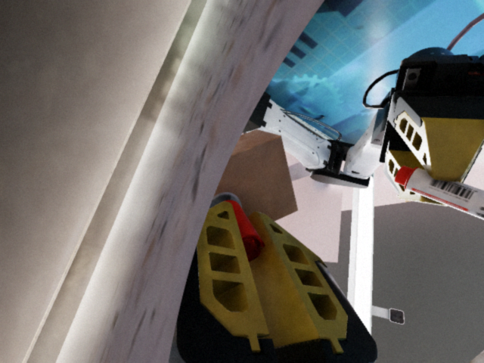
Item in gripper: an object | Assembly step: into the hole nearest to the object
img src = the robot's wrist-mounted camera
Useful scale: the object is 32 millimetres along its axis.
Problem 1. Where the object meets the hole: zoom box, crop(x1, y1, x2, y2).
crop(140, 160, 250, 270)
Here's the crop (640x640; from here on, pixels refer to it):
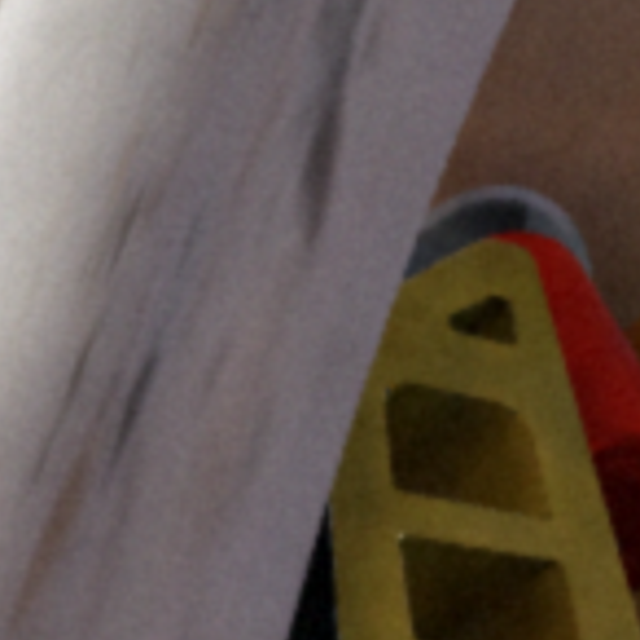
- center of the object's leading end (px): (508, 305)
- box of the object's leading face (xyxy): [426, 231, 587, 377]
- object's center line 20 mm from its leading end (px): (569, 427)
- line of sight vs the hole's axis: 27°
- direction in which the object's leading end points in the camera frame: [-0.30, -0.38, 0.88]
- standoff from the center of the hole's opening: 10.1 mm
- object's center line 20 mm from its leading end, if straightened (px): (572, 406)
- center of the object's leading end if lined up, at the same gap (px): (516, 325)
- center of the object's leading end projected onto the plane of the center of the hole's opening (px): (482, 264)

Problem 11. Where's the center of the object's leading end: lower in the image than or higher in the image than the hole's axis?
higher

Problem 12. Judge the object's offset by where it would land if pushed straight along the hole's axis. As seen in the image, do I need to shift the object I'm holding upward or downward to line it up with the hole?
downward

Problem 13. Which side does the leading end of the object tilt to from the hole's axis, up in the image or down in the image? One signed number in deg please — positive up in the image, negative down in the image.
5

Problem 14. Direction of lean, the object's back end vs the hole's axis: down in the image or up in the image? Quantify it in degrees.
down, 5°
